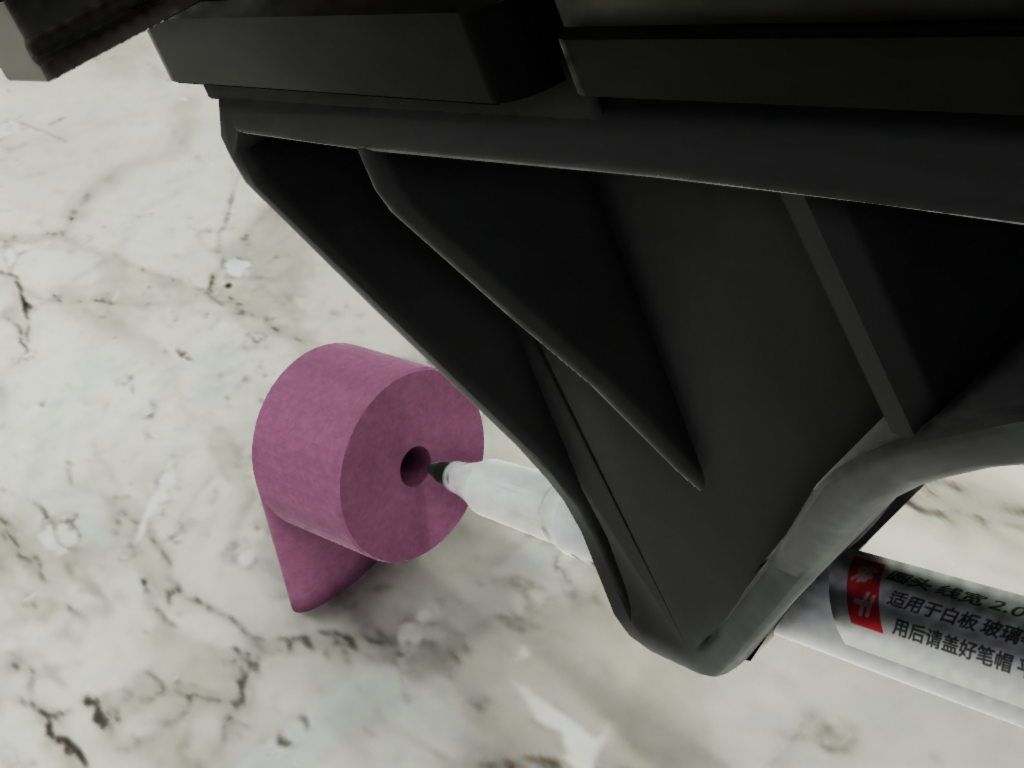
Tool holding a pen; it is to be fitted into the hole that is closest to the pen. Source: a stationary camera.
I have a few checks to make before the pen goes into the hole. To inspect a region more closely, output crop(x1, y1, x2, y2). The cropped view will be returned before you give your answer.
crop(330, 370, 610, 650)
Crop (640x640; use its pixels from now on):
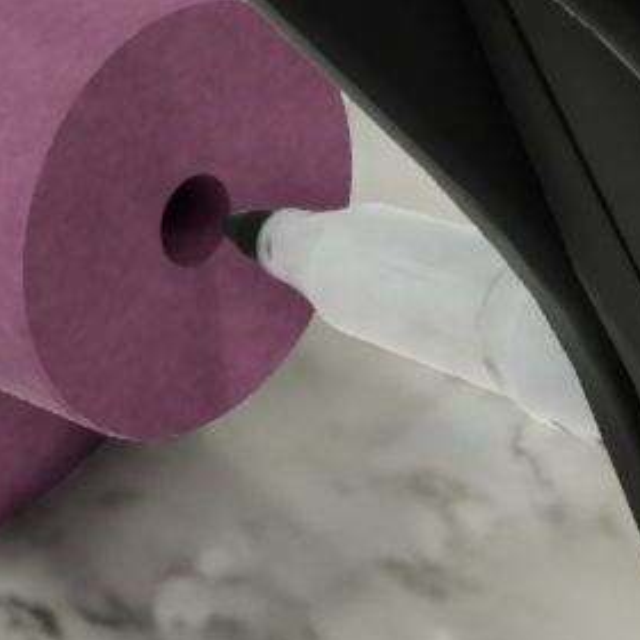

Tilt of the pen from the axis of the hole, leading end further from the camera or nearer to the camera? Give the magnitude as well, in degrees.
Further, 14.5°

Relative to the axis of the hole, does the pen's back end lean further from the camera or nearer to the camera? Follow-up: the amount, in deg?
Nearer, 14.5°

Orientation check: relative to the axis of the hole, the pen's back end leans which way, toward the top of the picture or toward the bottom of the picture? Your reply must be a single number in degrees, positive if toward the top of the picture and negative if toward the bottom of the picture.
0.8

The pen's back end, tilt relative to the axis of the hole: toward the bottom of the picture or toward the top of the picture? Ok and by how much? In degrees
Up, 0.8°

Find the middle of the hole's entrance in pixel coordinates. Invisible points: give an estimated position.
(195, 220)

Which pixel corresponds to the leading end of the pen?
(228, 224)

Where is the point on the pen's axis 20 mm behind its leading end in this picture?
(403, 280)

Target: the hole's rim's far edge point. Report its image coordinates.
(226, 231)

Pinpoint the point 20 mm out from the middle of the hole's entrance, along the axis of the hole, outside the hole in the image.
(422, 300)

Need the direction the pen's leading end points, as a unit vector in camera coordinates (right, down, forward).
[-0.57, -0.12, 0.82]

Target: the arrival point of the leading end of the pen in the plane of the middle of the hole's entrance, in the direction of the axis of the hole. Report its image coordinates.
(199, 213)

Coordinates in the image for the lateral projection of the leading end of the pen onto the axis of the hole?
(225, 231)
